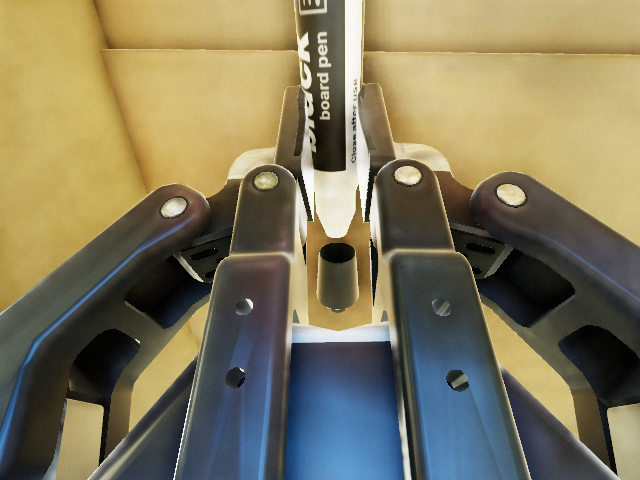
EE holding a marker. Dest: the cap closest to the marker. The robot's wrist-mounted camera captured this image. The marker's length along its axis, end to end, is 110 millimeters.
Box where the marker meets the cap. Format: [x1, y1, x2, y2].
[160, 60, 390, 290]
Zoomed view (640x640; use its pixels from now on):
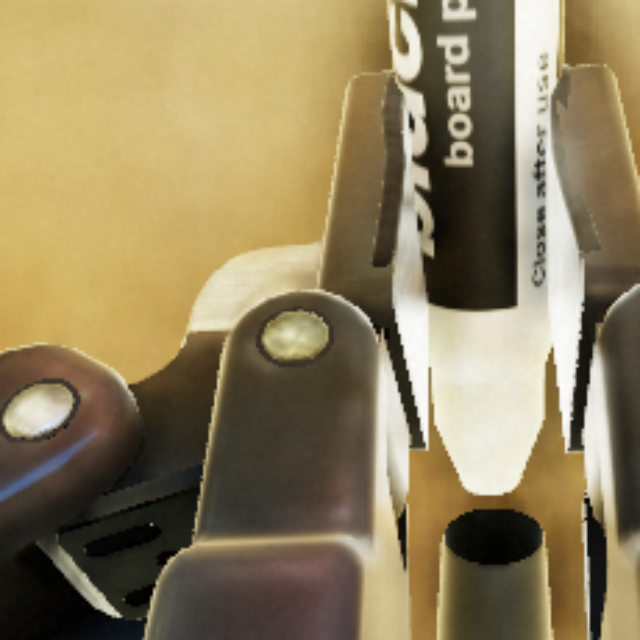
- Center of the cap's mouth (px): (493, 536)
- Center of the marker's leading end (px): (490, 478)
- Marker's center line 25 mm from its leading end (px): (485, 310)
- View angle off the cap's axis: 55°
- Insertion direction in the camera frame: [0.04, 0.84, 0.54]
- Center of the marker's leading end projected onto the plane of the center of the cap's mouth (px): (491, 544)
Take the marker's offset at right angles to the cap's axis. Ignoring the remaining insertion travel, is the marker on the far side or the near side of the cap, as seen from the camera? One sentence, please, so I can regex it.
It is on the near side.
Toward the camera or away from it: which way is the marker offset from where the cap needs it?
Toward
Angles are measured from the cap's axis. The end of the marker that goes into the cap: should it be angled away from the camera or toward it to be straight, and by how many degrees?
Toward the camera, 3°
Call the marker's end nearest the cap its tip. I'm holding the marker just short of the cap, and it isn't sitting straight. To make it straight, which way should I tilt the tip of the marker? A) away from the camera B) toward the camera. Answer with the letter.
B
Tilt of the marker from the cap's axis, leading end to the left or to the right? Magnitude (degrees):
1° right
